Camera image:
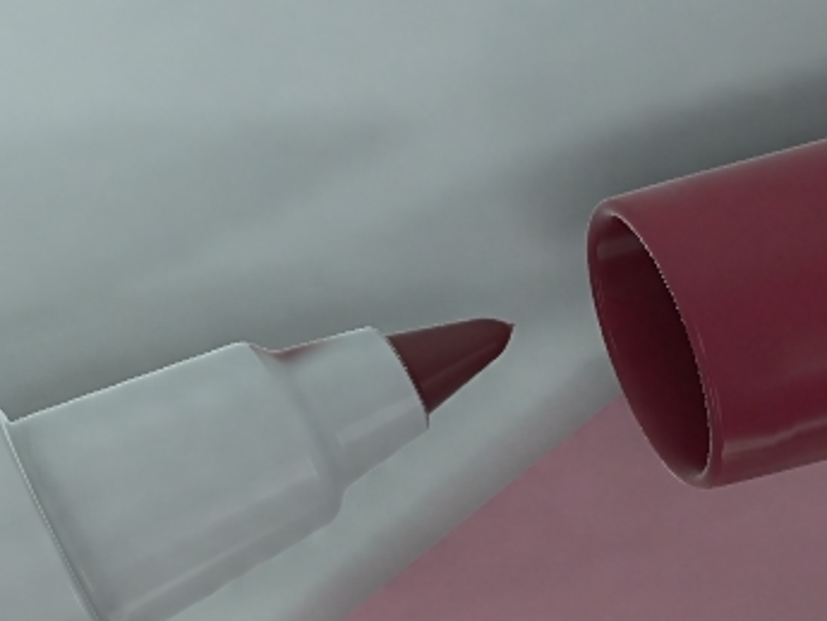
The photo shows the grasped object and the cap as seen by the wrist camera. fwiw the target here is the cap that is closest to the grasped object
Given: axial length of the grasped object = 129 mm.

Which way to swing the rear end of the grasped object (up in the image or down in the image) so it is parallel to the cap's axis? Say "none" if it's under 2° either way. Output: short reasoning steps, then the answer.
Leading end at (514,324)
20 mm back along its center line: (148,495)
If it were straight, that would be at (123,432)
The difference has a component of 67.5 px down in the image
At about 18.7 px/mm, that's 67.5 / 18.7 = 3.6 mm
Its rear end leans asin(3.6 / 20) = 10° that way, so its leading end points up in the image
Final answer: Up
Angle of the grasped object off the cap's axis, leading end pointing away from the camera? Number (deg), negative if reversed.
+2
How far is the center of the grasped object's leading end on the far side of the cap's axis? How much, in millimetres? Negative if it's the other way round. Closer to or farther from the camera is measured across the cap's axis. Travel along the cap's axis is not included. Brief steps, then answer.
Leading end at (514,324), cap at (645,345)
Gap along the axis ≈ 6.1 mm
Pushed straight in, it lands at (645,288)
Its miss has a component of 18.3 px towards the camera
Scale that way ≈ 5.82 px/mm
Offset = 18.3 / 5.82 = 3.1 mm
Final answer: -3.1
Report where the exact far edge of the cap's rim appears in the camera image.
(610,352)
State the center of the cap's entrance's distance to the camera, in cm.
9.3 cm
